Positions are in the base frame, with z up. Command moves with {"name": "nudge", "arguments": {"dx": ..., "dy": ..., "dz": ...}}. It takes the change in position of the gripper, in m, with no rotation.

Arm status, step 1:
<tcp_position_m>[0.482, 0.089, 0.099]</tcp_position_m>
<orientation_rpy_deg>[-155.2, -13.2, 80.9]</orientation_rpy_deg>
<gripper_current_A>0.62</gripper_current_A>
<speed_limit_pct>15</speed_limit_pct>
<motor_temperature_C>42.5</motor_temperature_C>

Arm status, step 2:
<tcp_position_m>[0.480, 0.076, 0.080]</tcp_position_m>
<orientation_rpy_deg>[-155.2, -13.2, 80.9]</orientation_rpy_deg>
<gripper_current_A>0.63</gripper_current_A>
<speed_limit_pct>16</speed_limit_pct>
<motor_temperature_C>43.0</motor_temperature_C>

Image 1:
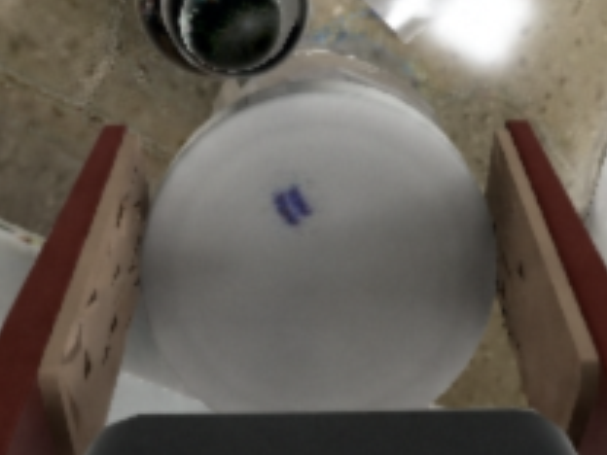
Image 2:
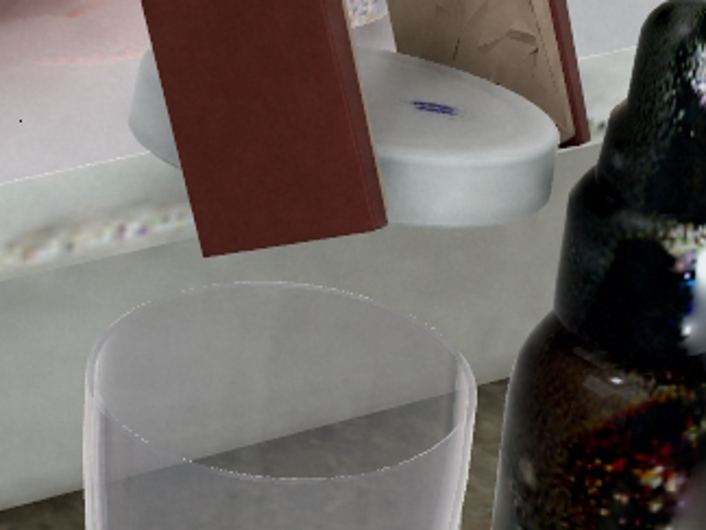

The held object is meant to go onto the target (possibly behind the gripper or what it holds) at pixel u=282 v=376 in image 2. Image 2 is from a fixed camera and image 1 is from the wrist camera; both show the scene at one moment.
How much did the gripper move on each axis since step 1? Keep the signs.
[-0.002, -0.013, -0.019]
